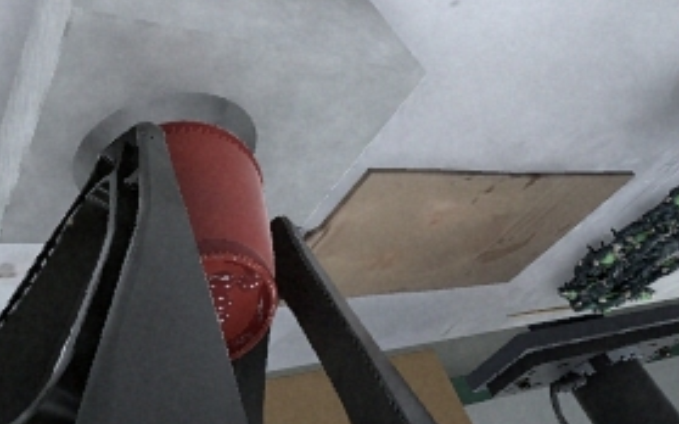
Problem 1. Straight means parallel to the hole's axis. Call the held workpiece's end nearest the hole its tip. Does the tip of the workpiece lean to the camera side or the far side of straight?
It leans to the far side, by 20°.
